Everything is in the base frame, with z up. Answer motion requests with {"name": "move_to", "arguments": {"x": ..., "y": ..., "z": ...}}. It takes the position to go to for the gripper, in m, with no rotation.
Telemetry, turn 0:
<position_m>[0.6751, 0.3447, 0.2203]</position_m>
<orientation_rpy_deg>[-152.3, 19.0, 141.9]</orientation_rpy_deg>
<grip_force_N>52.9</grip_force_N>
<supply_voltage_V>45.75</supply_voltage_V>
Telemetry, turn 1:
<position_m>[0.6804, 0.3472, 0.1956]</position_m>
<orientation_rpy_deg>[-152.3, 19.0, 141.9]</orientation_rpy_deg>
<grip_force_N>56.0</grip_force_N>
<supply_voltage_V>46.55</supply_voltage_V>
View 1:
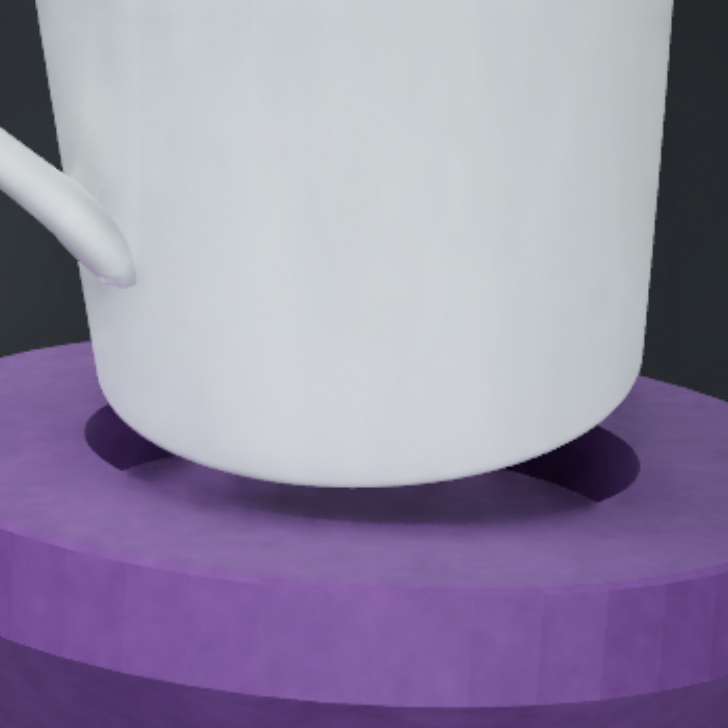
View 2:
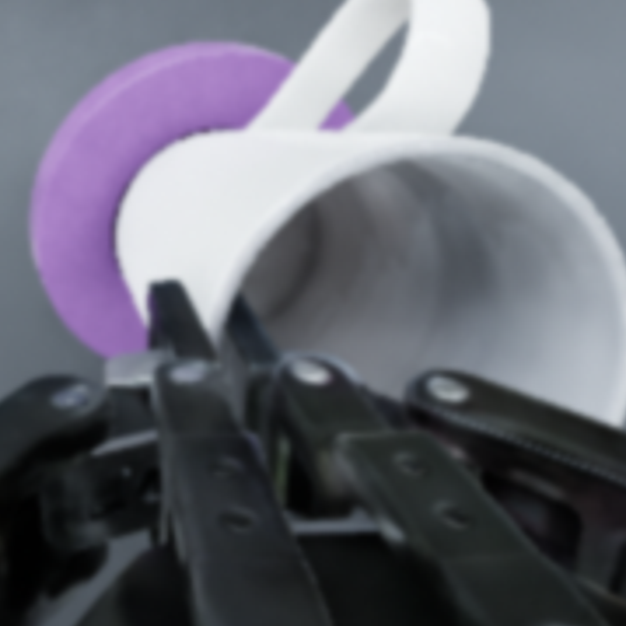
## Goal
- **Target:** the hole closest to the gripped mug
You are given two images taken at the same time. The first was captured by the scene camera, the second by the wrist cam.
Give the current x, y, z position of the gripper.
[0.6804, 0.3472, 0.1956]
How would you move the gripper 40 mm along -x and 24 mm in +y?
{"name": "move_to", "arguments": {"x": 0.6404, "y": 0.3712, "z": 0.1956}}
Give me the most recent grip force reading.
56.0 N
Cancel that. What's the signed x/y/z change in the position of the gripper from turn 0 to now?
[0.0053, 0.0025, -0.0247]
